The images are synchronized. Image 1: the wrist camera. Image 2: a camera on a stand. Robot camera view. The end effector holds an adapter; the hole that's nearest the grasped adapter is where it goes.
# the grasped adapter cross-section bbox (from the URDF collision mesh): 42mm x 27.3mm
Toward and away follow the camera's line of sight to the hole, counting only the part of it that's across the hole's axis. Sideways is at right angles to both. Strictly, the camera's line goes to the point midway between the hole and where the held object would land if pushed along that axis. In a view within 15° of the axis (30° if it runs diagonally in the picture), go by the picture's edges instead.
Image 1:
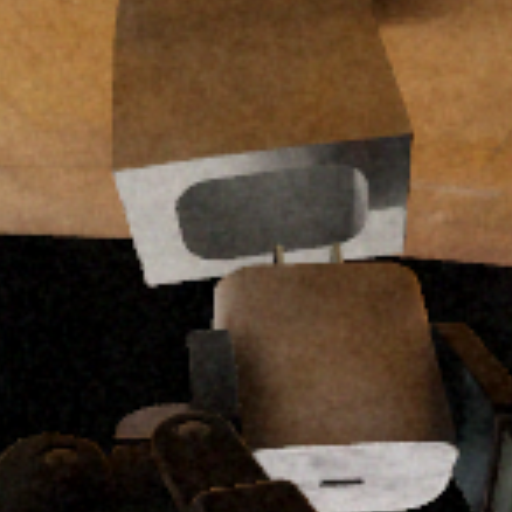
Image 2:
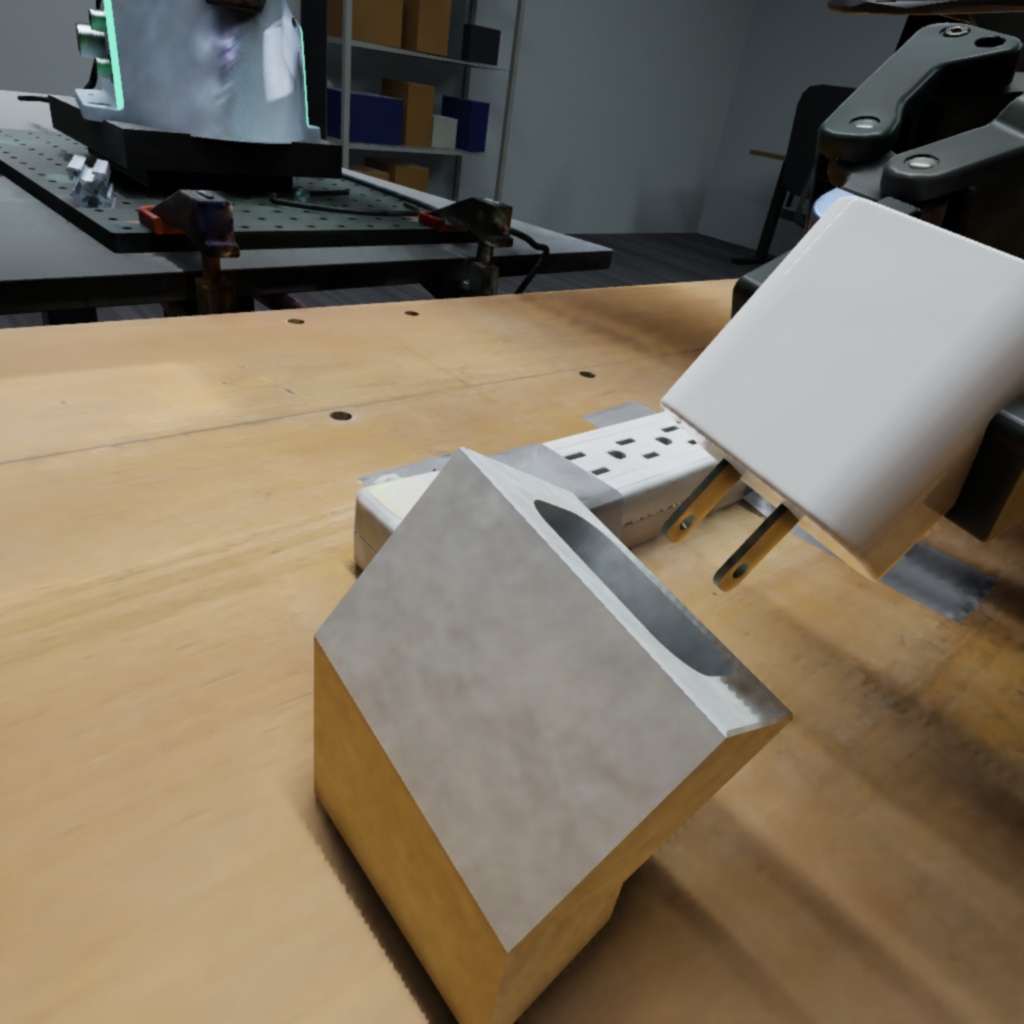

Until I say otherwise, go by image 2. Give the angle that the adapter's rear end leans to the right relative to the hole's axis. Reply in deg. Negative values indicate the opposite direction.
1
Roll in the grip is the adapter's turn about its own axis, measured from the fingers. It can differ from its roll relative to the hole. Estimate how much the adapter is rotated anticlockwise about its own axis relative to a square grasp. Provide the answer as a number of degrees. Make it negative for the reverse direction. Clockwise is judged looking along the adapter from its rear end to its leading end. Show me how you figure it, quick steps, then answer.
Across its leading end, its midline runs from (664, 536) to (721, 590)
Square in the fingers, that would run from (664, 536) to (721, 590)
So it's rolled about 0°
Answer: 0
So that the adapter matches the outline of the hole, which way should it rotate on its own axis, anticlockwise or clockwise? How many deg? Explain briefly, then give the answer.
Across its leading end, its midline runs from (664, 536) to (721, 590)
Matched to the hole, that would run from (662, 534) to (723, 591)
So it's rolled about 8° clockwise
Answer: Anticlockwise, 8°
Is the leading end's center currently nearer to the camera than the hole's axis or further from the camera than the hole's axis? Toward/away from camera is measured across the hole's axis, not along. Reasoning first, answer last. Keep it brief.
Image 2: leading end at (692, 562), hole at (631, 583)
Image 1: leading end at (305, 249), hole at (273, 214)
Let g be the gap along the axis, d the offset away from image 2's camera, and s the offset to the right in image 2
s ≈ 5.0 mm
In image 2 it looks 9.2 mm out along the axis: 0.98 g + 0.21 d = 9.2
In image 1 it looks 8.6 mm out along the axis: 0.75 g - 0.63 d - 0.2 s = 8.6
Solving: g = 10.1 mm, d = -3.2 mm
Answer: Nearer
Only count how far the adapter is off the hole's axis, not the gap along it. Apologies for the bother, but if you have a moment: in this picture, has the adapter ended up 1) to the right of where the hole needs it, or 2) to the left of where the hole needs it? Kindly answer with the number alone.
1
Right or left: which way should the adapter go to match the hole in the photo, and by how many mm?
Left, 5.0 mm
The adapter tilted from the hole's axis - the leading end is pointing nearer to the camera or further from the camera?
Nearer
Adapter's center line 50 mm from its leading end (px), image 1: (336, 447)
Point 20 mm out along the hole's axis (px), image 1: (284, 284)
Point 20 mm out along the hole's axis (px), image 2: (709, 496)
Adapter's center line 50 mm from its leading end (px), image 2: (917, 321)
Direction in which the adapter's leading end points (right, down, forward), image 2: [-0.64, 0.75, 0.18]
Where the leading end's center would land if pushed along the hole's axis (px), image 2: (651, 606)
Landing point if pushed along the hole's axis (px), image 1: (299, 215)
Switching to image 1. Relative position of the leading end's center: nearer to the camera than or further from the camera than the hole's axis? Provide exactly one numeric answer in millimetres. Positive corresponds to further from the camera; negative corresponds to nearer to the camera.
1.6
